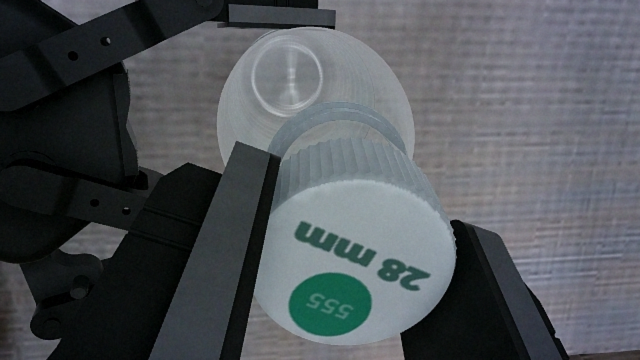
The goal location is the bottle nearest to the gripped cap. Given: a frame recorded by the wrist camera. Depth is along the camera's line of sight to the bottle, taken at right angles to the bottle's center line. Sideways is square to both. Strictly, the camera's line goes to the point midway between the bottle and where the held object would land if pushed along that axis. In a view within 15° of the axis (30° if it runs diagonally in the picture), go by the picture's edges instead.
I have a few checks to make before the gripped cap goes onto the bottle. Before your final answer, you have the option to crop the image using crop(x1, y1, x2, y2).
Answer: crop(180, 20, 510, 350)
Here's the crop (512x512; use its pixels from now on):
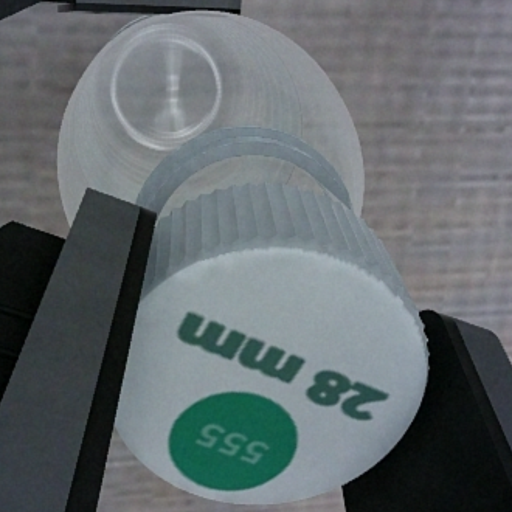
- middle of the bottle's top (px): (266, 286)
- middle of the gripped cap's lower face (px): (256, 314)
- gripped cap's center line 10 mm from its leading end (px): (266, 369)
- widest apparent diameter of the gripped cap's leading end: 285 px
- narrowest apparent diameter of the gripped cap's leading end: 241 px
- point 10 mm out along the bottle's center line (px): (285, 322)
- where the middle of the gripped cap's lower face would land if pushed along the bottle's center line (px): (248, 295)
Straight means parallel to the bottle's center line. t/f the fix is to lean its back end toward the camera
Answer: true
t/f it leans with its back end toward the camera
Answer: false
